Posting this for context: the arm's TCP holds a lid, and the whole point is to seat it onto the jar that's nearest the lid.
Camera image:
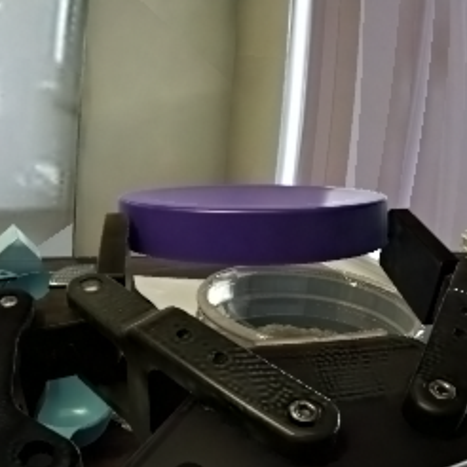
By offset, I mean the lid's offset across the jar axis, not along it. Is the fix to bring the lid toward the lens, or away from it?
Away from the lens, 10 mm.
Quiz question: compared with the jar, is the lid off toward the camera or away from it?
Toward it
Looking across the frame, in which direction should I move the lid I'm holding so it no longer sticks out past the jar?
To the right.
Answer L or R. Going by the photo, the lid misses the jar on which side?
L
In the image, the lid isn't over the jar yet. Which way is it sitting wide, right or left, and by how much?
Left, 25 mm
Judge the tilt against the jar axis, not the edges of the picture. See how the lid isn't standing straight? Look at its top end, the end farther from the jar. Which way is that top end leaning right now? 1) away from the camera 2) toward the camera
1
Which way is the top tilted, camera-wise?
Away from the camera.
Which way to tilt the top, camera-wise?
Toward the camera.
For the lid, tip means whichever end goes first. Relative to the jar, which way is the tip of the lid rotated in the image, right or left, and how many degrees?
Right, 7 degrees
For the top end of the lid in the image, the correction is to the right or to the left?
right
